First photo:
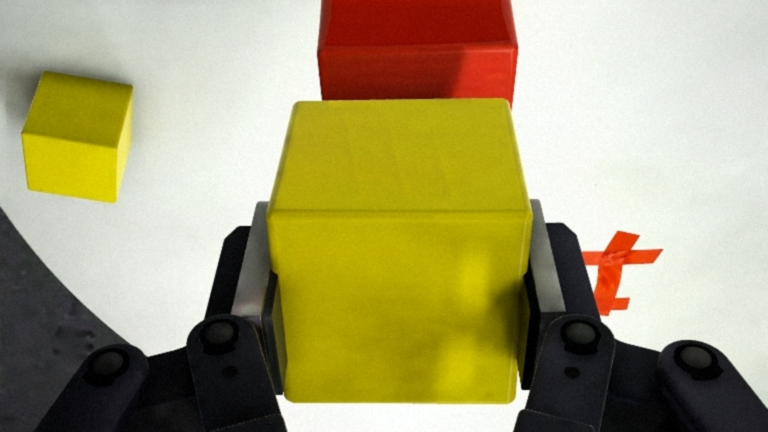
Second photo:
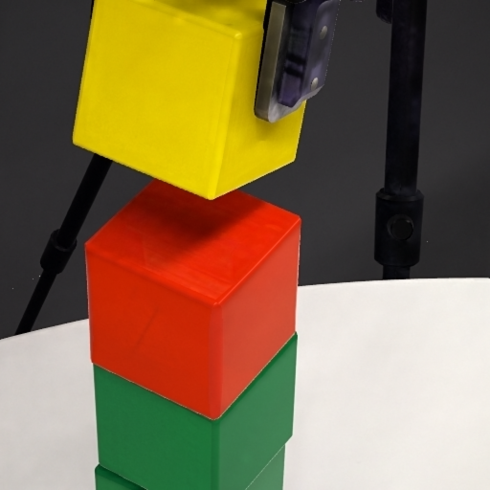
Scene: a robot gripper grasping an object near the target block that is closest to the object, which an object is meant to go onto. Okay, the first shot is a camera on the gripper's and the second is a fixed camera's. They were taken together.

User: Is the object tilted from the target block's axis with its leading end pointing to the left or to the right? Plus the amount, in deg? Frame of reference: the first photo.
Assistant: 0°
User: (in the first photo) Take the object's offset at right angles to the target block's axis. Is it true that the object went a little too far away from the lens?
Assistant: No
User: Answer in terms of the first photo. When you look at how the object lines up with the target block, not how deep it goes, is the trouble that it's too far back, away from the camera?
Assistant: No
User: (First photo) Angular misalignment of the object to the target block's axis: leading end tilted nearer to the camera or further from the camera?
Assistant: further
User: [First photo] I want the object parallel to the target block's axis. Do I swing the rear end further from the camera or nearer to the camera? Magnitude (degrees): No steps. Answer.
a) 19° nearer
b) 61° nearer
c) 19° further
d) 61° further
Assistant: c
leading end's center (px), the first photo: [400, 189]
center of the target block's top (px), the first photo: [416, 119]
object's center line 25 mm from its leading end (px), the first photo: [401, 248]
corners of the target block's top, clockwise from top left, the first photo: [315, 52], [519, 46], [503, 176], [330, 180]
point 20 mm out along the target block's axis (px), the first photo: [419, 177]
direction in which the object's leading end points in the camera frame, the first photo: [0.01, -0.55, 0.83]
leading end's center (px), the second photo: [184, 153]
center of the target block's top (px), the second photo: [193, 228]
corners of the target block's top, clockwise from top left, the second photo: [81, 242], [171, 160], [304, 214], [218, 303]
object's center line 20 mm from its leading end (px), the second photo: [195, 91]
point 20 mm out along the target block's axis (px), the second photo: [193, 177]
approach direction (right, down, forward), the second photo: [-0.01, 0.76, 0.65]
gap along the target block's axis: 25.7 mm
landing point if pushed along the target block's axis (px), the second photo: [185, 218]
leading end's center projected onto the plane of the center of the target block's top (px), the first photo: [399, 113]
